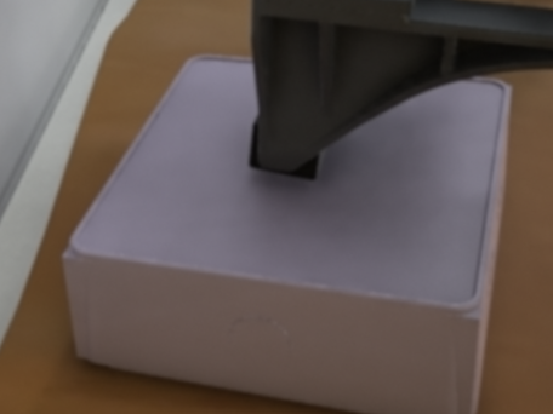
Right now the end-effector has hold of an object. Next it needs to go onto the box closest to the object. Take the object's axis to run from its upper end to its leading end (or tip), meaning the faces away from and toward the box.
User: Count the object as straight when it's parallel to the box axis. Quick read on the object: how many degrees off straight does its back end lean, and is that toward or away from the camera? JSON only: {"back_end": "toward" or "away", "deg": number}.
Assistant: {"back_end": "toward", "deg": 2}
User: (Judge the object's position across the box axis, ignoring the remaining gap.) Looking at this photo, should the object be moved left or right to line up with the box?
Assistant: It should be moved right.
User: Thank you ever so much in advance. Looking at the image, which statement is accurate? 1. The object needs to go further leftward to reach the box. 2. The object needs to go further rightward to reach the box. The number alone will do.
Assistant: 2
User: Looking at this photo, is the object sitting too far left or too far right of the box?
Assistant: It's sitting too far left.
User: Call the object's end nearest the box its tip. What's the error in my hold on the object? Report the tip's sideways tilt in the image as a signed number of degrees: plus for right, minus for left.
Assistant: -7°
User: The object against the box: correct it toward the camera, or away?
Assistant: toward the camera
